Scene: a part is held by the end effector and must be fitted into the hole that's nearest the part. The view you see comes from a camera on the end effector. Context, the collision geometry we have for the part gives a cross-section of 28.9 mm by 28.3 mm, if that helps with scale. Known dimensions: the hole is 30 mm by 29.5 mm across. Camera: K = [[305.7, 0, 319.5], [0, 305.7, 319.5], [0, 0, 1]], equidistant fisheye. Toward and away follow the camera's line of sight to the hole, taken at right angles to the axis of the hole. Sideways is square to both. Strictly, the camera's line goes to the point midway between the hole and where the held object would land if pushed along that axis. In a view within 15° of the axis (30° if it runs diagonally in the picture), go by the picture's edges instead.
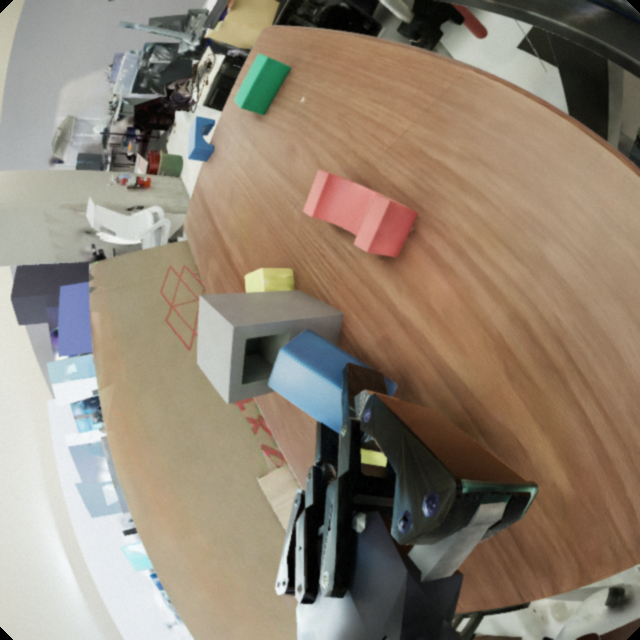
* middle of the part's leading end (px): (287, 355)
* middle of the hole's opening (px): (266, 358)
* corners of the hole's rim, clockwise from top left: (245, 338), (290, 332), (283, 374), (241, 384)
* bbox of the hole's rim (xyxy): [241, 332, 290, 384]
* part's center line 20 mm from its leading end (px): (316, 375)
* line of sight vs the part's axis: 74°
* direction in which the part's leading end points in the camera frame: [-0.82, -0.51, 0.25]
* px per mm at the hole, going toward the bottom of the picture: 1.7
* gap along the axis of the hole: 1.13 cm
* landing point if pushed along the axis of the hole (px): (276, 346)
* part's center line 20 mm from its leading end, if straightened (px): (309, 373)
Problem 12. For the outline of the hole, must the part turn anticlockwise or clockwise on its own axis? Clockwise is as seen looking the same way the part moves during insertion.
clockwise
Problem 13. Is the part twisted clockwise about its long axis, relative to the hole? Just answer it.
no
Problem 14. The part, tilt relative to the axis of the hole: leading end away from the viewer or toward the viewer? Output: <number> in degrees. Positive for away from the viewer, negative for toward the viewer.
-27
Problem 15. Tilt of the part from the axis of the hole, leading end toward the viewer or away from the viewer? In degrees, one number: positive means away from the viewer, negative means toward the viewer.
-27
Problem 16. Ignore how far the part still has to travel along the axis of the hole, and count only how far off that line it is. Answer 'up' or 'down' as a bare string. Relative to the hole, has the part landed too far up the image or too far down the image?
up
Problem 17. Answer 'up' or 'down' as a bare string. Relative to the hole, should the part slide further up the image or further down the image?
down
